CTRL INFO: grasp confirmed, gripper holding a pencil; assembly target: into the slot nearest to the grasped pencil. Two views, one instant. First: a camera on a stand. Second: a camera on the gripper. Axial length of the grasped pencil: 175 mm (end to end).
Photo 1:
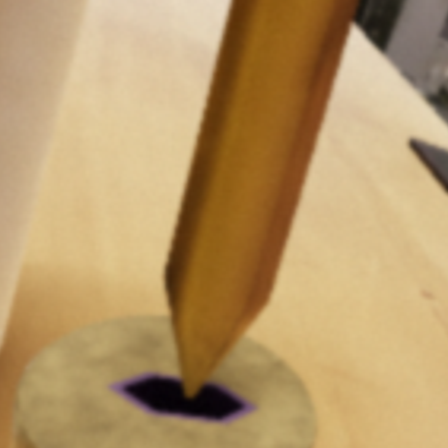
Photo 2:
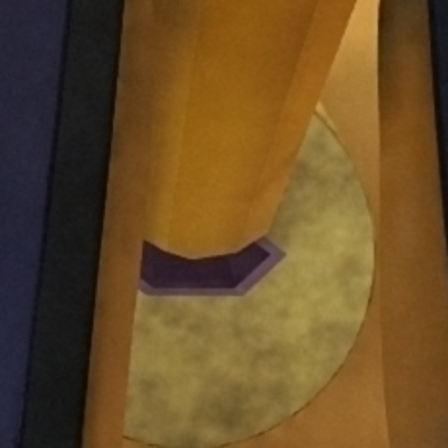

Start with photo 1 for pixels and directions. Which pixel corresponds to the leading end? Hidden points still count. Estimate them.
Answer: (189, 397)

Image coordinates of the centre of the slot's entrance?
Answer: (186, 398)

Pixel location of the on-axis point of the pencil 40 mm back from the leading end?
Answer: (273, 89)

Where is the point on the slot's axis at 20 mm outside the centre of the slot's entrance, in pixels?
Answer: (223, 276)

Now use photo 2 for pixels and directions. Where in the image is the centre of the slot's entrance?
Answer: (189, 254)

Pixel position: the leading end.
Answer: (192, 257)

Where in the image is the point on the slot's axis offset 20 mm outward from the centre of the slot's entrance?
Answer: (194, 299)

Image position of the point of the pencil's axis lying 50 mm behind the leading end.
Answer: (213, 157)

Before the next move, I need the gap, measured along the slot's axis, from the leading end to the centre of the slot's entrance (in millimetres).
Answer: 0 mm

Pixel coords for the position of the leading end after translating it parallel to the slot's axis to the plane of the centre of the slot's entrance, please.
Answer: (191, 256)

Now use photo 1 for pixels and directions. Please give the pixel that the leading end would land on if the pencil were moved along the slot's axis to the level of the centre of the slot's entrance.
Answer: (188, 399)

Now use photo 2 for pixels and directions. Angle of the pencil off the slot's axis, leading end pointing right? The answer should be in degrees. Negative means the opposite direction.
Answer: -1

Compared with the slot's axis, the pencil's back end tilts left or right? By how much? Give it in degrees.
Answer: right, 1 degree

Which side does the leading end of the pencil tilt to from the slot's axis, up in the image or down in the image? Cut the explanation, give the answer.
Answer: down

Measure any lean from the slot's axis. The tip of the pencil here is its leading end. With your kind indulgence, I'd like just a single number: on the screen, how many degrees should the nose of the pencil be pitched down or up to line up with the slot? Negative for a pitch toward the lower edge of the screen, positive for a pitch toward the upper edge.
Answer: +18°

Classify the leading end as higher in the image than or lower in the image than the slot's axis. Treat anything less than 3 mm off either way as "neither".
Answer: neither

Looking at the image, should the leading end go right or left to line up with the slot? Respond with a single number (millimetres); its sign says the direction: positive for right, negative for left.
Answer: 0
